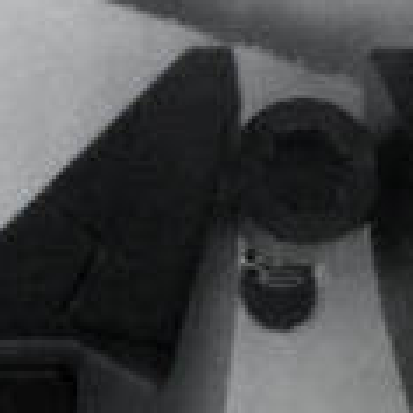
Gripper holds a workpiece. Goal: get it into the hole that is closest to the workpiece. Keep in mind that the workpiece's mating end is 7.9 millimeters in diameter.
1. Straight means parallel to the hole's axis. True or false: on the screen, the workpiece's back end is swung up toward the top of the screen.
True

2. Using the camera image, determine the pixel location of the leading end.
(280, 247)

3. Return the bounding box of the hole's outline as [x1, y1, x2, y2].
[240, 240, 327, 330]

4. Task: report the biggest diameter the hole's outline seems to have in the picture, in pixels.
90 px

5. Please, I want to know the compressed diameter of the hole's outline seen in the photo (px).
87 px

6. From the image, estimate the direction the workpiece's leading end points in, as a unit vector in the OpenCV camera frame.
[0.00, 0.43, 0.90]

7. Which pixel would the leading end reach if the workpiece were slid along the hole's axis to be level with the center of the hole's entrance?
(278, 250)

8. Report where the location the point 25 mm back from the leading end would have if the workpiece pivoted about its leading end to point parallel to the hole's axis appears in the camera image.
(297, 225)

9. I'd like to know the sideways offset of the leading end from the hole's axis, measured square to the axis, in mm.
3.5 mm
